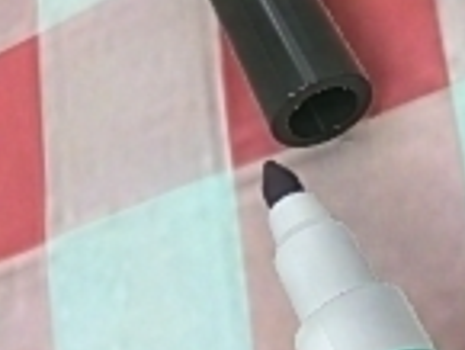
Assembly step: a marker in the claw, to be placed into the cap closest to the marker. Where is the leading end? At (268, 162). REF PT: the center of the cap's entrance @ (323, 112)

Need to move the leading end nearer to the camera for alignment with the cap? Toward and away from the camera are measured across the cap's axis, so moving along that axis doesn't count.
No

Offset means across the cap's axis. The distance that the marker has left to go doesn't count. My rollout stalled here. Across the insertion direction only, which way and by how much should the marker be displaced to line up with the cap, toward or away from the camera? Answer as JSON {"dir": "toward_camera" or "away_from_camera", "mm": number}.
{"dir": "away_from_camera", "mm": 13.6}

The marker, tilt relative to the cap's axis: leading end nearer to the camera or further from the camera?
Further

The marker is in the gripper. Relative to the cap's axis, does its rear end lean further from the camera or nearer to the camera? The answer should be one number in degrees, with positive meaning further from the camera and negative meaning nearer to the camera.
-4

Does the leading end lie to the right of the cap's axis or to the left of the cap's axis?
Left

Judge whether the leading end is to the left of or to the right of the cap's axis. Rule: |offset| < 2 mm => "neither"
Left

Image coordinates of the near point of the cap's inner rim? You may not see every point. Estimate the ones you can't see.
(314, 94)

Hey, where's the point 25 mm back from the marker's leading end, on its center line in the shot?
(345, 311)

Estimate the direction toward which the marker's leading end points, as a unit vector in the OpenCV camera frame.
[-0.43, -0.72, 0.54]

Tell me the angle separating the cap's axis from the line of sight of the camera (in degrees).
58°

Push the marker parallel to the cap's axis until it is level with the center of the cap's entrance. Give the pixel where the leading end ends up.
(236, 97)

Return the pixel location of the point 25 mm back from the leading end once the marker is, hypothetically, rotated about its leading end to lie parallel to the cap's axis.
(344, 319)
